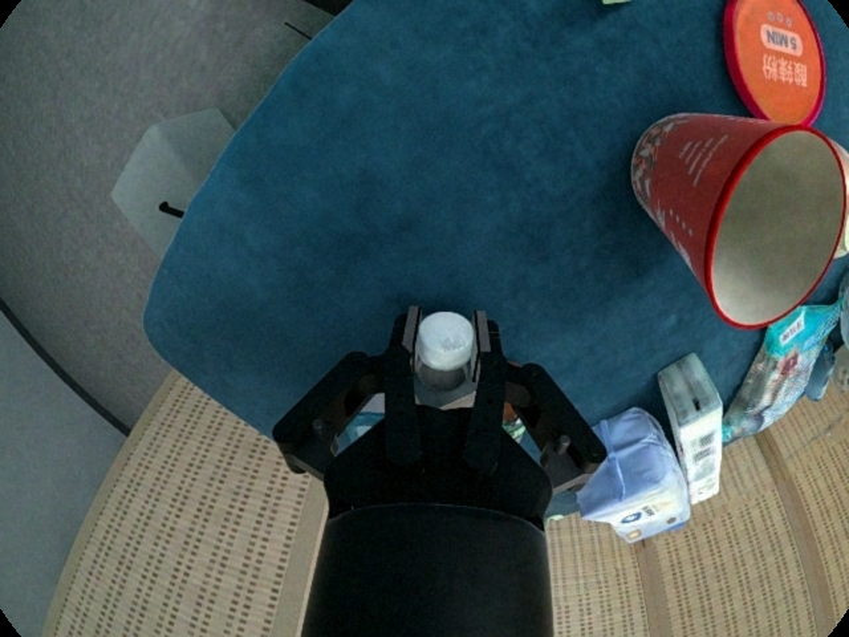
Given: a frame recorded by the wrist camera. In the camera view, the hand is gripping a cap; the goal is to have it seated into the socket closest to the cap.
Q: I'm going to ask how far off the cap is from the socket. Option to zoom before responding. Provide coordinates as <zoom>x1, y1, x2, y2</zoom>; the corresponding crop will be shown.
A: <zoom>360, 290, 500, 430</zoom>
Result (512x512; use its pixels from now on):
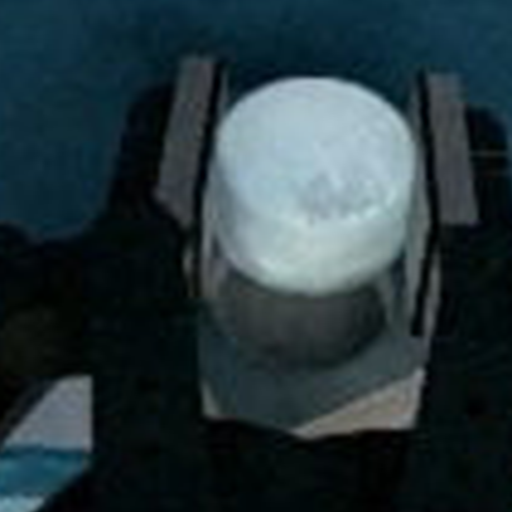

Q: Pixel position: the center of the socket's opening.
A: [301, 289]

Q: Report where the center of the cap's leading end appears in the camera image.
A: [310, 216]

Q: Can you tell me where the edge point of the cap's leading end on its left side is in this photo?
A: [213, 207]

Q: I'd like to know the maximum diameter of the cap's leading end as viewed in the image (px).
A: 194

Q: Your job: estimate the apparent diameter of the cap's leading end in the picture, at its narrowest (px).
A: 151

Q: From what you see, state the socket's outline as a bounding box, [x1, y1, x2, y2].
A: [209, 213, 393, 371]

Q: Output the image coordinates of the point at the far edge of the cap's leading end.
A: [318, 144]

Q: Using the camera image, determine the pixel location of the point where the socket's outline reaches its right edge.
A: [393, 299]

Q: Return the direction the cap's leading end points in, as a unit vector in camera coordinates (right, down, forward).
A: [-0.01, 0.70, 0.71]

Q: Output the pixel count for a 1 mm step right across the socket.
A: 5.8

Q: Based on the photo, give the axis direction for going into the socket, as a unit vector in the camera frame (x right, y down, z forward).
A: [-0.02, 0.64, 0.77]

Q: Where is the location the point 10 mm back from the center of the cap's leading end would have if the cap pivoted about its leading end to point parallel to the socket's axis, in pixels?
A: [314, 178]

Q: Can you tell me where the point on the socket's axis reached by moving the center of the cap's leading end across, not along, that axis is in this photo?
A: [310, 215]

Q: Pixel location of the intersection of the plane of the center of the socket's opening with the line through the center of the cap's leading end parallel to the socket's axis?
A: [302, 290]

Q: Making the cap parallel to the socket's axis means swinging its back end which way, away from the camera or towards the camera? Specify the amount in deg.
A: 4° towards

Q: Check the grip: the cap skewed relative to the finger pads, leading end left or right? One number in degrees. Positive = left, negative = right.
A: -1

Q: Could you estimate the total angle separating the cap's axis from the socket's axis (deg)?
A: 4
